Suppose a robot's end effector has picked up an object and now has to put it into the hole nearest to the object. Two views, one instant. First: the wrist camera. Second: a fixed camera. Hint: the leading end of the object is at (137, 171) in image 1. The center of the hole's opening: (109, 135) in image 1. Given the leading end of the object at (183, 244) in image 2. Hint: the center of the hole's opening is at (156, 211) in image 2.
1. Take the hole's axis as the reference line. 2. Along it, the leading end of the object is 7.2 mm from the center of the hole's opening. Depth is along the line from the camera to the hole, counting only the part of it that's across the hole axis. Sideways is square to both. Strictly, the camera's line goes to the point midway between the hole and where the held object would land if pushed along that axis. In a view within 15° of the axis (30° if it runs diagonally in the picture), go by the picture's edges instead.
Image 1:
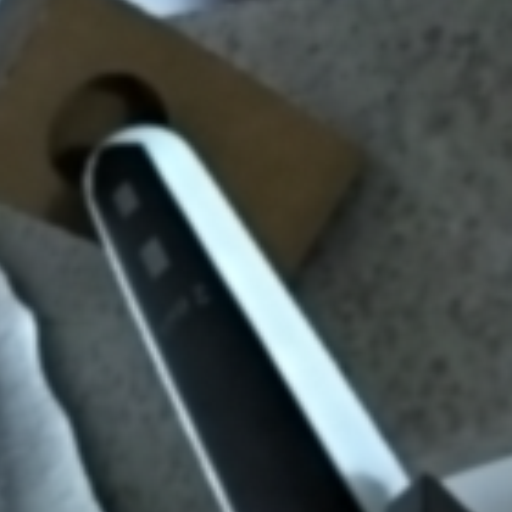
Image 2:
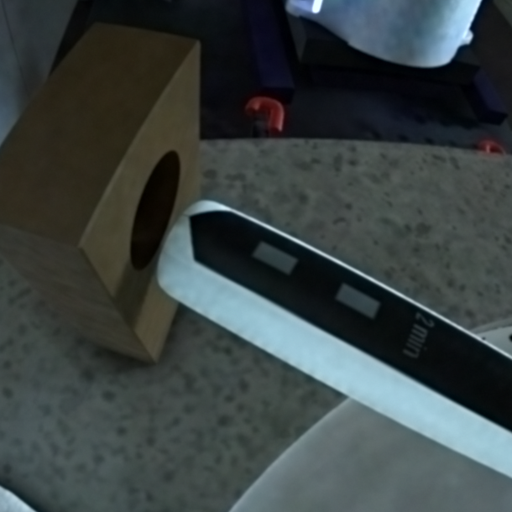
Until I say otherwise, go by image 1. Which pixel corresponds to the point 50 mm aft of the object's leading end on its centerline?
(217, 321)
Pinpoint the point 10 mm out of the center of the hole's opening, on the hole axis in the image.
(129, 152)
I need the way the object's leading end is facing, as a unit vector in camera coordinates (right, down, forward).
[-0.28, -0.52, 0.81]
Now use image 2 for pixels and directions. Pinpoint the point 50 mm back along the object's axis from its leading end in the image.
(381, 344)
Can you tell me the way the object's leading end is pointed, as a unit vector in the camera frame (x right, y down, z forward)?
[-0.89, -0.46, 0.03]
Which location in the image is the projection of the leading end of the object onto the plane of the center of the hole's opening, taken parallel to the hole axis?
(154, 235)
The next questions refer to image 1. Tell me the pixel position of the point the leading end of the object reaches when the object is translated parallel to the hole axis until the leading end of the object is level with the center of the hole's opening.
(122, 159)
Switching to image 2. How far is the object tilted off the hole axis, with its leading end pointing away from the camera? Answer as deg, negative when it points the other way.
9
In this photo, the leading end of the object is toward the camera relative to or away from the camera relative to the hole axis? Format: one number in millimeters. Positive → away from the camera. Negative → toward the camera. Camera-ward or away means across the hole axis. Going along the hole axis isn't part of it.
4
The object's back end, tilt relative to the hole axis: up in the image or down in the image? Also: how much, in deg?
down, 8°
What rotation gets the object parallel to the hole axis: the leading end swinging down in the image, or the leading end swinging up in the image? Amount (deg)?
down, 8°
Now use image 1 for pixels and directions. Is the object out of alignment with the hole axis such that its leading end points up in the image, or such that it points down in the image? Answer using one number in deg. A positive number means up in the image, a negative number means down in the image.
12
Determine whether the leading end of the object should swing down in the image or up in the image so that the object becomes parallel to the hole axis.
down
